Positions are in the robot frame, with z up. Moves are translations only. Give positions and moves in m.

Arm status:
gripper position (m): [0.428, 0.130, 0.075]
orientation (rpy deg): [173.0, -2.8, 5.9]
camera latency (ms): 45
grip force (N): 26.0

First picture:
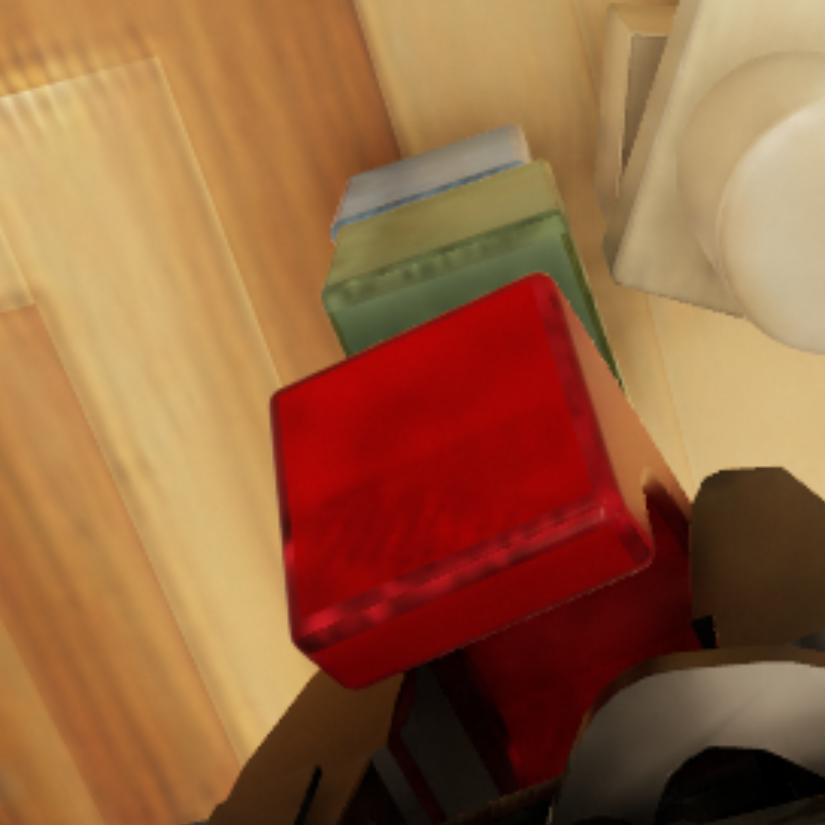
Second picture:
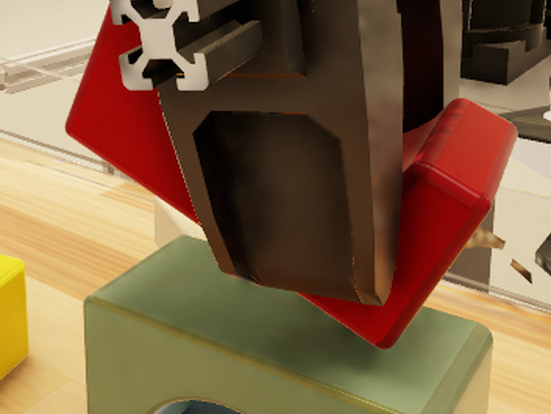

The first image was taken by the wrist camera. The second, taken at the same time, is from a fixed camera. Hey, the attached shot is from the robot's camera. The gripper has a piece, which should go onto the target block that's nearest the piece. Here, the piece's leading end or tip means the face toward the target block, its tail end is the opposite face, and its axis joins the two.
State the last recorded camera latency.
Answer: 45 ms
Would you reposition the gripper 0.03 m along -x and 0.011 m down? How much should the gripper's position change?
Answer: [-0.030, 0.000, -0.011]
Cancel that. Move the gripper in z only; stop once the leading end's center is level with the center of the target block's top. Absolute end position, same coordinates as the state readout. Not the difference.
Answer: [0.428, 0.130, 0.058]
